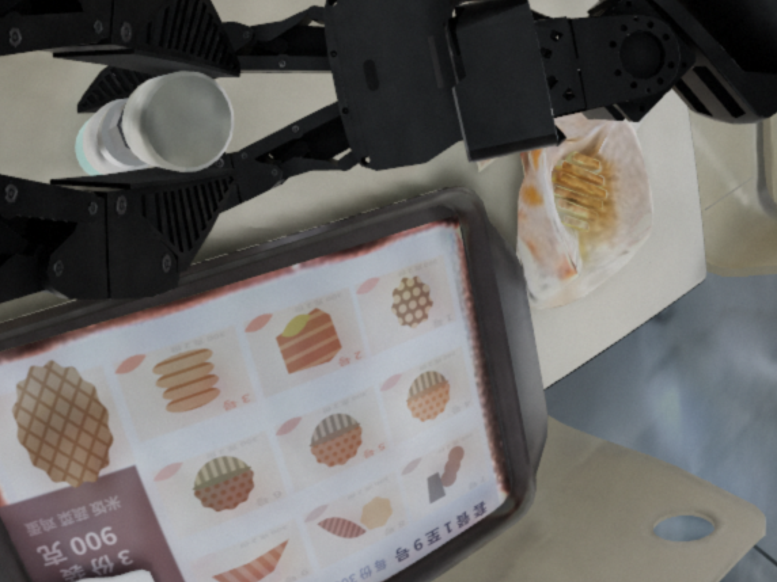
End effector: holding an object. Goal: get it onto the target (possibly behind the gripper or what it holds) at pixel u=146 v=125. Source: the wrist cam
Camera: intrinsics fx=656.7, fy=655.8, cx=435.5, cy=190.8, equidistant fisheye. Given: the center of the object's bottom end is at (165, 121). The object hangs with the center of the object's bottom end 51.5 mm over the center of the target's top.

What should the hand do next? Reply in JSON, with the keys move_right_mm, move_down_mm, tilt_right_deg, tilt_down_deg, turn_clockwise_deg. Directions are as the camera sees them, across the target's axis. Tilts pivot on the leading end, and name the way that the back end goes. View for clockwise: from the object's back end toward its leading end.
{"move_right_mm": 4.7, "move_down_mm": -5.3, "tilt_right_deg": -2, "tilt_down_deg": -7, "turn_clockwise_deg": 0}
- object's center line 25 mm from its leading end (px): (188, 121)
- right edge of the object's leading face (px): (208, 124)
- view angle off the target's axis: 15°
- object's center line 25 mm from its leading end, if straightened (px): (186, 111)
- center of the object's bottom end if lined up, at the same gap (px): (180, 106)
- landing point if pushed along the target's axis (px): (134, 137)
